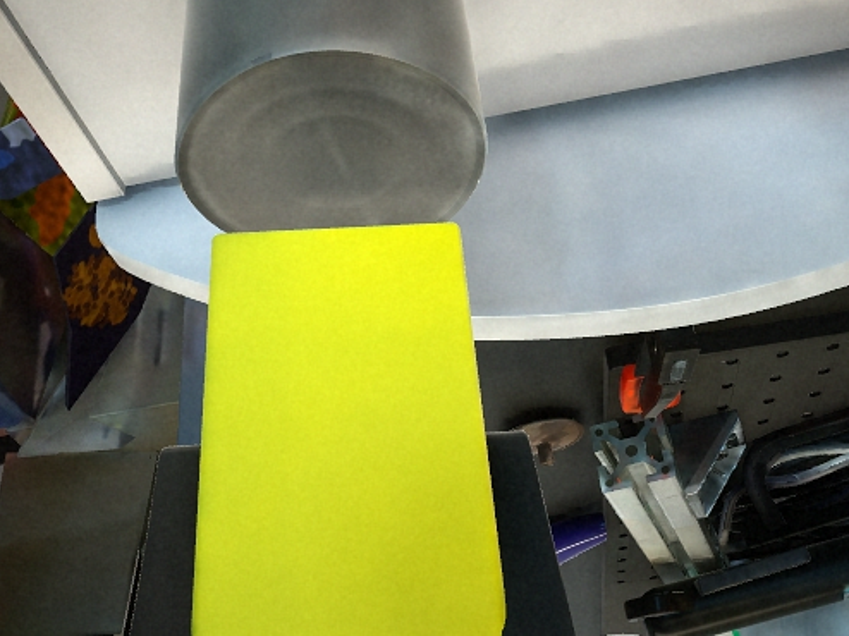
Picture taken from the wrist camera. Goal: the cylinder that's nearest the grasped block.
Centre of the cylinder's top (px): (333,165)
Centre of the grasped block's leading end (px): (342,295)
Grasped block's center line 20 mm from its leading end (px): (347,431)
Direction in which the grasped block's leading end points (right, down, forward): [-0.08, -0.82, 0.56]
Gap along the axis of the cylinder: 21 mm
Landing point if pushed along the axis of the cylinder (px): (336,173)
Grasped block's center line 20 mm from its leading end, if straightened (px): (349,431)
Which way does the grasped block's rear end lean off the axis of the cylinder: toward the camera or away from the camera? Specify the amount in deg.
0°
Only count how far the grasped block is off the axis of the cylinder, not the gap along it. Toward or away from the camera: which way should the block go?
Toward the camera
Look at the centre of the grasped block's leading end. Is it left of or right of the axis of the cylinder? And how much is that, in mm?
0 mm
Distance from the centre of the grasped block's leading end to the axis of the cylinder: 2 mm
